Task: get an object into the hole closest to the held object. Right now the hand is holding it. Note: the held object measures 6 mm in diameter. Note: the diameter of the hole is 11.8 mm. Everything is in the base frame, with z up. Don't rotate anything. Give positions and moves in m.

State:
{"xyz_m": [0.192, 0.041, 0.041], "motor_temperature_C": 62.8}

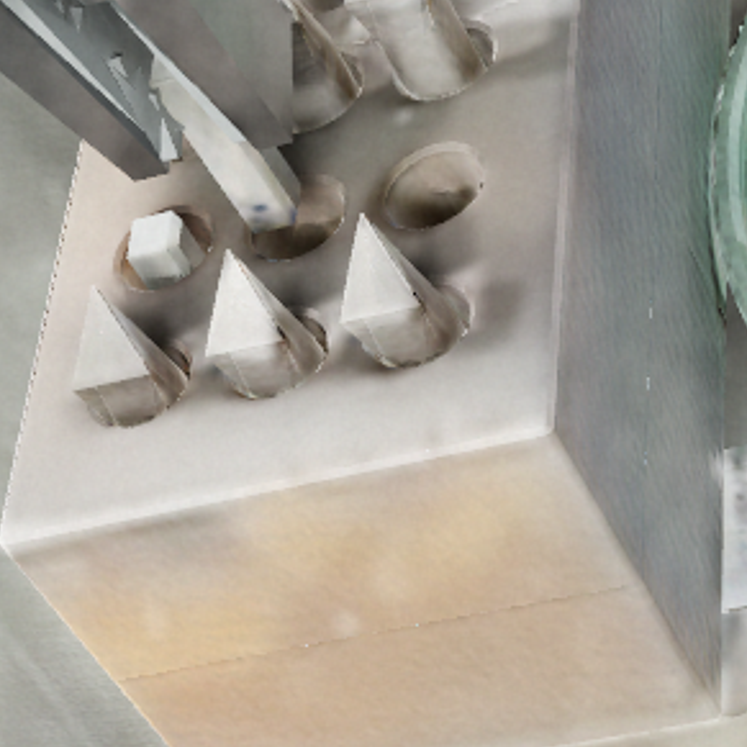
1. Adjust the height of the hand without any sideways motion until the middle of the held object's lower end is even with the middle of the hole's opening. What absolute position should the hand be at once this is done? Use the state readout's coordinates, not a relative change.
[0.192, 0.041, 0.041]

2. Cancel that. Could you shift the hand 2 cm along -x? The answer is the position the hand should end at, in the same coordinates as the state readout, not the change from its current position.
[0.172, 0.041, 0.041]

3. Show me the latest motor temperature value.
62.8 C
